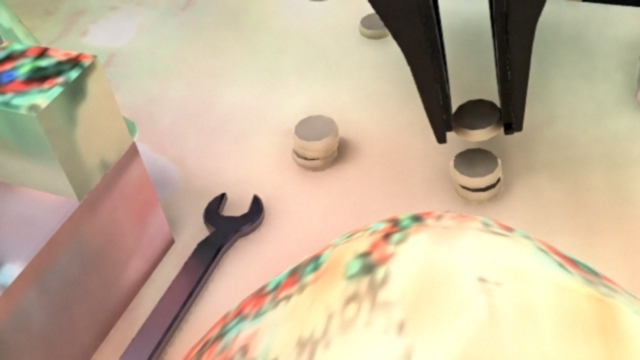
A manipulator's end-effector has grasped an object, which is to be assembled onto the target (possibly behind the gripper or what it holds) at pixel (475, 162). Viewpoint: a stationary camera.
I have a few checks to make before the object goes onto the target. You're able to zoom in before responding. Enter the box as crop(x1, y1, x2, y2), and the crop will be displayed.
crop(410, 100, 520, 210)
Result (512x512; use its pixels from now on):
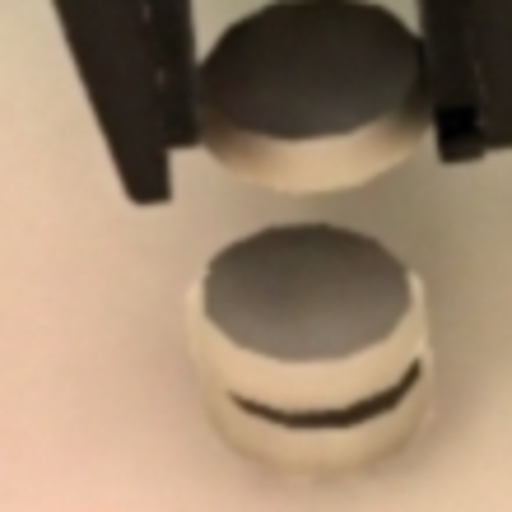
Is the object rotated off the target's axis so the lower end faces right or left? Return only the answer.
right
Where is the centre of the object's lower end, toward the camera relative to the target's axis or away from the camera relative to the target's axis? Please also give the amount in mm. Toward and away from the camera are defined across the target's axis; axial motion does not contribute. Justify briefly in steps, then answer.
Lower end at (316, 115), target at (306, 292)
Gap along the axis ≈ 12.5 mm
Pushed straight on, it lands at (314, 254)
Its miss has a component of 38.1 px away from the camera
Scale that way ≈ 9.72 px/mm
Offset = 38.1 / 9.72 = 3.9 mm
Answer: away, 3.9 mm
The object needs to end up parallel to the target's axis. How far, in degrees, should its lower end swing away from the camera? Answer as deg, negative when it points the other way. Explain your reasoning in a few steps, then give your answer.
If it were straight, the object would be seen about 50° from end-on
It's seen about 47° from end-on
Its top leans 50 - 47 = 3° toward the camera, so its lower end points away from the camera
Answer: -3
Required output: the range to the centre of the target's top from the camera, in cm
24.5 cm
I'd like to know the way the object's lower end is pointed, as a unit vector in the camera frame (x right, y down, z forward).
[0.24, 0.67, 0.70]
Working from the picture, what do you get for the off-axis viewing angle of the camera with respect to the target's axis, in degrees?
47°
